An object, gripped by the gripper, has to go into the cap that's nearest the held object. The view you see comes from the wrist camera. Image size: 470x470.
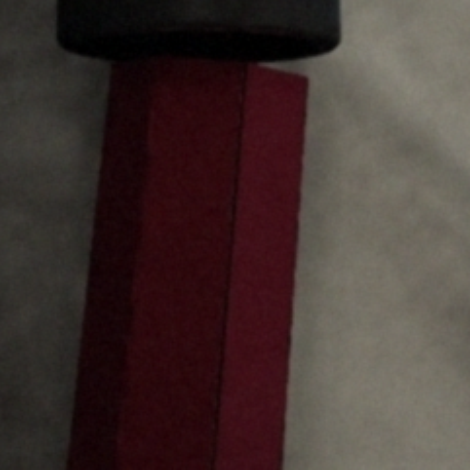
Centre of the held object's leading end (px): [214, 77]
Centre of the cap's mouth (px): [201, 48]
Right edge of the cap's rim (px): [318, 49]
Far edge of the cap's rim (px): [202, 63]
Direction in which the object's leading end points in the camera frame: [0.07, -0.98, 0.17]
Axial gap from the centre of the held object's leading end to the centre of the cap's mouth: 0.002 m
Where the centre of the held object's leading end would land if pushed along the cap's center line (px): [214, 53]

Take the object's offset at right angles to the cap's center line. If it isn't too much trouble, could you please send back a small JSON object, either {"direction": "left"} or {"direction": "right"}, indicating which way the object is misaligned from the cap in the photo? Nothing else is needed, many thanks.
{"direction": "right"}

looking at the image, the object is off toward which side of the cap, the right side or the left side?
the right side

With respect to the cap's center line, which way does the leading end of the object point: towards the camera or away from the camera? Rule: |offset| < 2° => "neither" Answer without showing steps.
Away

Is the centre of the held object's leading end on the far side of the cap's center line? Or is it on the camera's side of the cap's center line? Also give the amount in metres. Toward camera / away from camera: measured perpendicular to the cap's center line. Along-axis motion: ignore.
0.002 m to the far side

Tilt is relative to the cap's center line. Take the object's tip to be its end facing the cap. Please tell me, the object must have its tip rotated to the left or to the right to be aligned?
To the left.

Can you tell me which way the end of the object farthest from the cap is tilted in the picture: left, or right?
Left
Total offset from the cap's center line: 0.002 m
